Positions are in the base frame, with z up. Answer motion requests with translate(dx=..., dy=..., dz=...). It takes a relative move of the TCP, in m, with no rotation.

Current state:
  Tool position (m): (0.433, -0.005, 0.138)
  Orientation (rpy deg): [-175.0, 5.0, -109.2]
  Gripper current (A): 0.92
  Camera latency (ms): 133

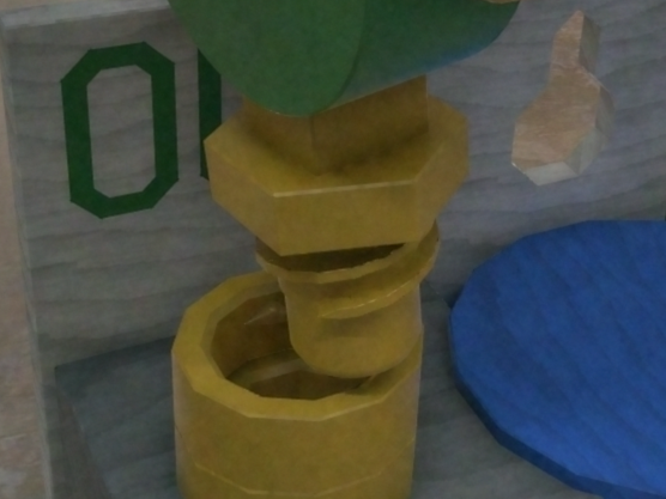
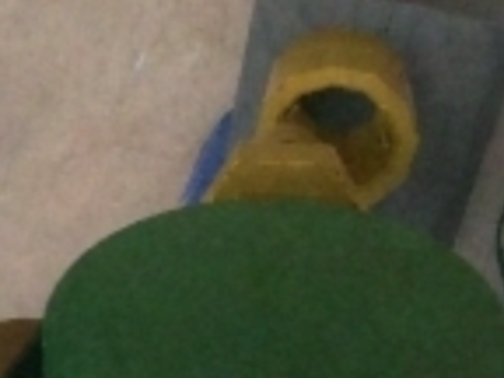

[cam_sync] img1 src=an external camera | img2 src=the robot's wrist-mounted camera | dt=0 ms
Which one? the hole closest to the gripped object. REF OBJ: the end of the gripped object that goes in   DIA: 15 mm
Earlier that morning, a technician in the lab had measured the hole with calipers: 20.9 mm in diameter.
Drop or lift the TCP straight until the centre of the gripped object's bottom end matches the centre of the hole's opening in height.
translate(dx=0.000, dy=0.000, dz=-0.004)
